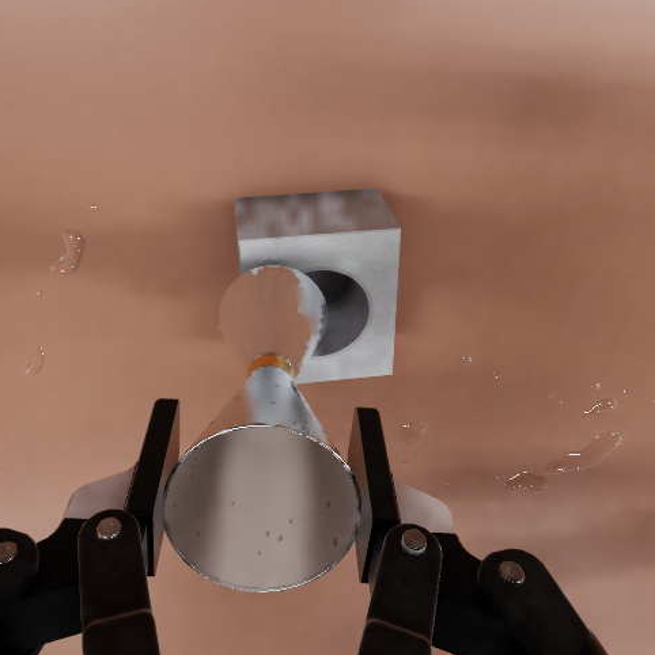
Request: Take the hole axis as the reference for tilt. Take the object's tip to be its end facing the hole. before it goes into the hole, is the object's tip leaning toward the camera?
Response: no

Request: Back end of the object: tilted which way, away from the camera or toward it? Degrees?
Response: Toward the camera, 12°

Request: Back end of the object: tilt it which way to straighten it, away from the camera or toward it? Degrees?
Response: Away from the camera, 12°

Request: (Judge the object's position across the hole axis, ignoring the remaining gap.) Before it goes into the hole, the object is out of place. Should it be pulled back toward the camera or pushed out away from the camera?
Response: Pushed out

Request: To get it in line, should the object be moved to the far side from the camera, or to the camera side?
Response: To the far side from the camera, 13.2 mm.

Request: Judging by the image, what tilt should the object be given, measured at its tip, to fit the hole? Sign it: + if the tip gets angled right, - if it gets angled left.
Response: -4°

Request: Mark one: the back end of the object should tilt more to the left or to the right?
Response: right

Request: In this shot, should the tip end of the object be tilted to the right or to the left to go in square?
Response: It should be tilted to the left.

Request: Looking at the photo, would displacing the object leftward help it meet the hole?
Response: No

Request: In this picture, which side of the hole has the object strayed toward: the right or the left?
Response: It has strayed toward the left.
